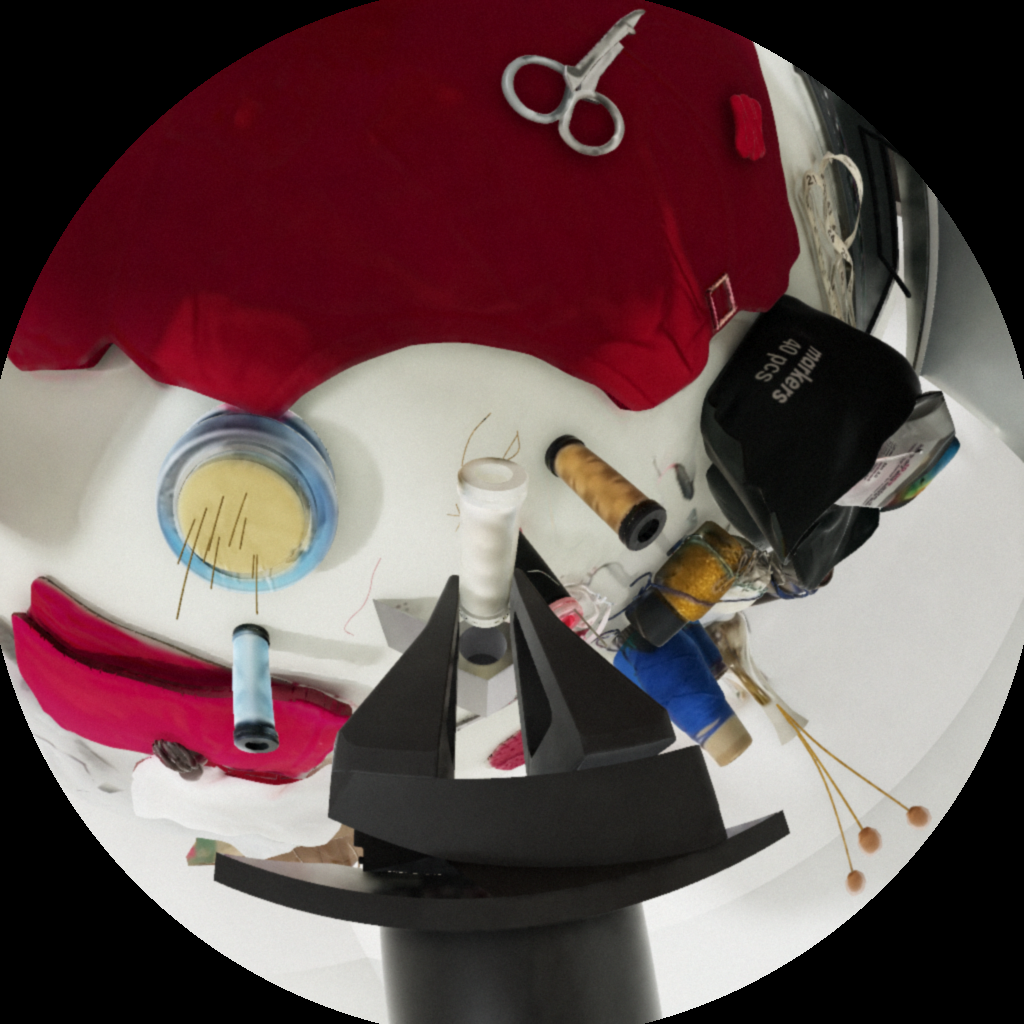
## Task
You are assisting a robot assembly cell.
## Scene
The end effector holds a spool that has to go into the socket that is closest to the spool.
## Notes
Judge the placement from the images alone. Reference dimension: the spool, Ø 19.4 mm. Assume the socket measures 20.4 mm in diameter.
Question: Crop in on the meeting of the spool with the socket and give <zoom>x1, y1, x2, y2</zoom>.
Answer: <zoom>320, 380, 660, 720</zoom>
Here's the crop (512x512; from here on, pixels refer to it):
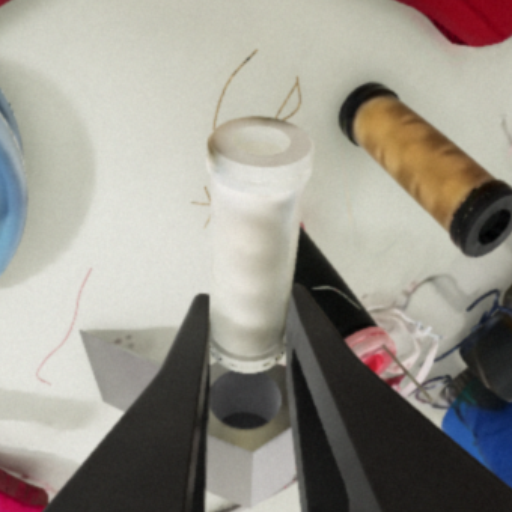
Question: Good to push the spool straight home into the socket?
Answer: Yes. It's lined up and straight, so slide it straight in.
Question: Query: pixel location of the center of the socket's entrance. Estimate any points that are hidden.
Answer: [244, 397]
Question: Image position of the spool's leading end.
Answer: [247, 343]
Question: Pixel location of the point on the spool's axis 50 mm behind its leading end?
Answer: [258, 172]
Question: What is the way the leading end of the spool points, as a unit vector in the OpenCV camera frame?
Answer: [-0.09, 0.80, 0.59]
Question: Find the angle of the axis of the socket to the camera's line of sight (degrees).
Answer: 32°
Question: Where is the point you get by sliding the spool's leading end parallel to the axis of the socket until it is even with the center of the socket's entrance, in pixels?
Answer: [245, 397]
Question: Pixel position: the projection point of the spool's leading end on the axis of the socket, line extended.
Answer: [245, 343]
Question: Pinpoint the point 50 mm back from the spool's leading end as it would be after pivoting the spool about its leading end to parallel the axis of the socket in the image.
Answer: [252, 175]
